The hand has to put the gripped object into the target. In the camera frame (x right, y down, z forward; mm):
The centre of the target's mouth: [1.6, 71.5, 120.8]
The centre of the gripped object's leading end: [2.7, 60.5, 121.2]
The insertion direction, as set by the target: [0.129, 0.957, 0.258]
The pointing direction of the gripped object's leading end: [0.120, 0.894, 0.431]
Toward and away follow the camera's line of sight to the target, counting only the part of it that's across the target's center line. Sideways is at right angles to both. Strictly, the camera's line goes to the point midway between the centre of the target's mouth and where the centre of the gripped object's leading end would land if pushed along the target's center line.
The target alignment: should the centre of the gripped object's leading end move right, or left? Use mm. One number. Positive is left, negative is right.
2.9

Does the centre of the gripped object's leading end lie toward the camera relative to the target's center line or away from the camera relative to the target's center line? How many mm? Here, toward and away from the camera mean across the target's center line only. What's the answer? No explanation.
away, 3.0 mm

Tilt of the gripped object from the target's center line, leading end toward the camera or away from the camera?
away
